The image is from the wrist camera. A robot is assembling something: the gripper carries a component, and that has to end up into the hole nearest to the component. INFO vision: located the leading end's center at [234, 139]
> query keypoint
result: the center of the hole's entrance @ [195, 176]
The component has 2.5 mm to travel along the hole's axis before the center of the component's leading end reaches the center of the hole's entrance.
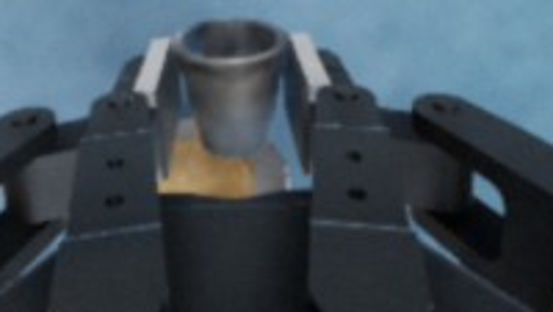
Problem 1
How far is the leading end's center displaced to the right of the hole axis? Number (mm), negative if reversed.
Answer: +11
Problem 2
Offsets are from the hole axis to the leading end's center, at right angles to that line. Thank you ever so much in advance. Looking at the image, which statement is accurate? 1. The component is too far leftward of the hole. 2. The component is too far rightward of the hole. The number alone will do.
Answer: 2
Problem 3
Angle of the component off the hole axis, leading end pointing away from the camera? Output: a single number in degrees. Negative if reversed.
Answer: -7.6
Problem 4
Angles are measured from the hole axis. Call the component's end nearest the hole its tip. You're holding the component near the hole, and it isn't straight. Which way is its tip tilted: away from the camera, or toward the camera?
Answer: toward
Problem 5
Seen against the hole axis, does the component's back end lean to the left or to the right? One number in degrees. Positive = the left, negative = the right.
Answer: -1.2
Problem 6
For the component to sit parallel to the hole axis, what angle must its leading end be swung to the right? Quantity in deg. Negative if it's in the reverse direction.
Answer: +1.2
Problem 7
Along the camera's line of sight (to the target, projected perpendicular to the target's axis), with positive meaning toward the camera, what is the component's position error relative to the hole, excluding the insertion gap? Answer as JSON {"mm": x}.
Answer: {"mm": -10}
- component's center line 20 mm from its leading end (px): [231, 75]
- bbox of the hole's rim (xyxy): [143, 140, 247, 219]
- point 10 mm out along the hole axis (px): [192, 147]
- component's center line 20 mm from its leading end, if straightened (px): [230, 80]
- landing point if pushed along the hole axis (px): [234, 146]
